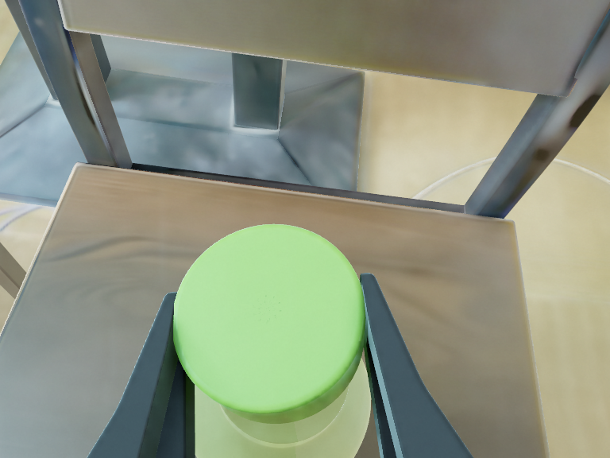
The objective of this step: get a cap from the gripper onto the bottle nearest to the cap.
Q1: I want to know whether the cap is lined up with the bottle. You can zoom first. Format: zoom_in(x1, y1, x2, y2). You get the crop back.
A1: zoom_in(80, 108, 430, 458)
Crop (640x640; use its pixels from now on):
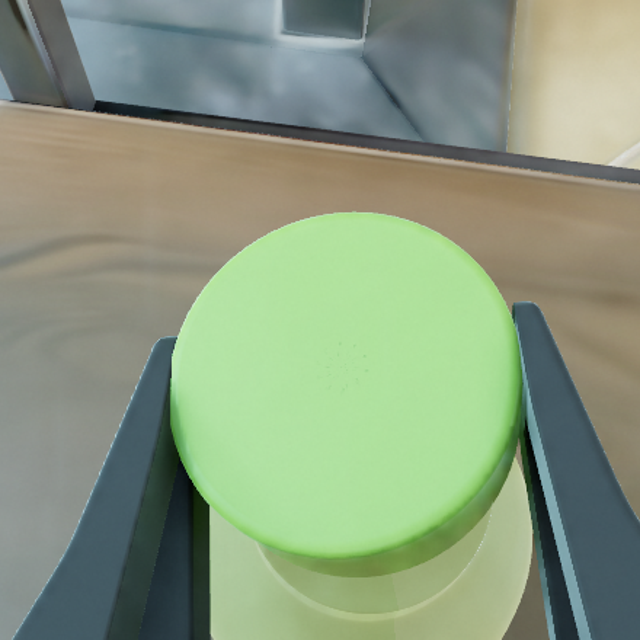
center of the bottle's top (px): [371, 478]
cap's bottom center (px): [363, 412]
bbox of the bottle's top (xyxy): [243, 359, 495, 614]
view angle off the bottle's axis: 14°
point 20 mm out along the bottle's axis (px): [377, 446]
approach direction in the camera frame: [-0.09, 0.48, 0.87]
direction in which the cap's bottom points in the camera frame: [0.08, 0.45, 0.89]

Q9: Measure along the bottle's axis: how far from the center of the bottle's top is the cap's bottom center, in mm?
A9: Hard to tell when looking along the axis: roughly 7 to 24 mm. A look from the side would settle it.
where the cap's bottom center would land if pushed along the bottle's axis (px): [359, 439]

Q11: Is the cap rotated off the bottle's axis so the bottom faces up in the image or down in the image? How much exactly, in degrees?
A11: up, 2°

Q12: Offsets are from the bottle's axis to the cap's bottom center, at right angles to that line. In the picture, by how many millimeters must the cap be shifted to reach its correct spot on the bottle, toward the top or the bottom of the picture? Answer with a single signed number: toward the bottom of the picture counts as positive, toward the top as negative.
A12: +7 mm

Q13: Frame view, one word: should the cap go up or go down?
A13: down

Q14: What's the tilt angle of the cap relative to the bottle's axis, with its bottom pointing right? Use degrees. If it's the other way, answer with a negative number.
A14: 10

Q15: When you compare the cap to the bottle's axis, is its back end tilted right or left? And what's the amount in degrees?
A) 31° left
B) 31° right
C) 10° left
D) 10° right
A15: C
